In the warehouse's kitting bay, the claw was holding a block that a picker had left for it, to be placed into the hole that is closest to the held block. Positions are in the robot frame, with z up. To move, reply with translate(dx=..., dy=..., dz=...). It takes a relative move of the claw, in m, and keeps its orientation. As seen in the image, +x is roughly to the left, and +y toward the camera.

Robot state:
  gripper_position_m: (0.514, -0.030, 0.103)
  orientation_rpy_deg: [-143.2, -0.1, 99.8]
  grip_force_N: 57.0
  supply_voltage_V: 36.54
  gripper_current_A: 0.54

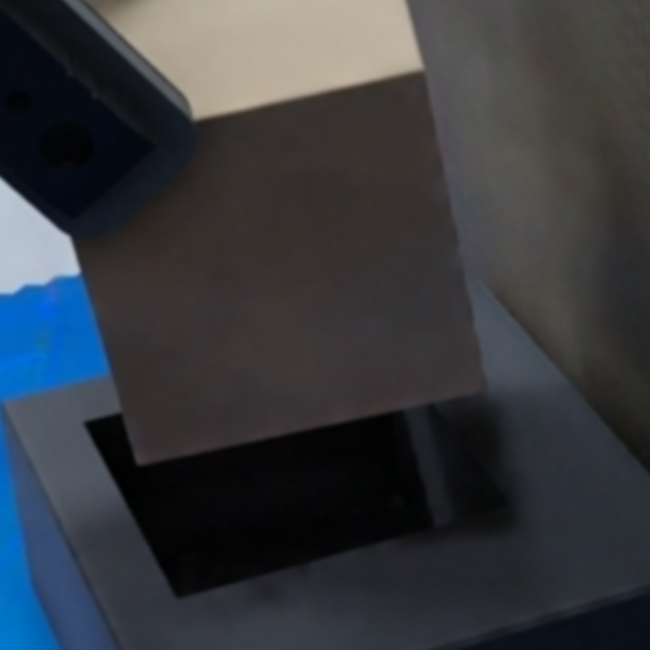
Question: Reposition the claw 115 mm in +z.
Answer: translate(dx=0.000, dy=0.000, dz=0.115)
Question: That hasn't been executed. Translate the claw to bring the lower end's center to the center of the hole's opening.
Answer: translate(dx=0.004, dy=0.001, dz=-0.021)
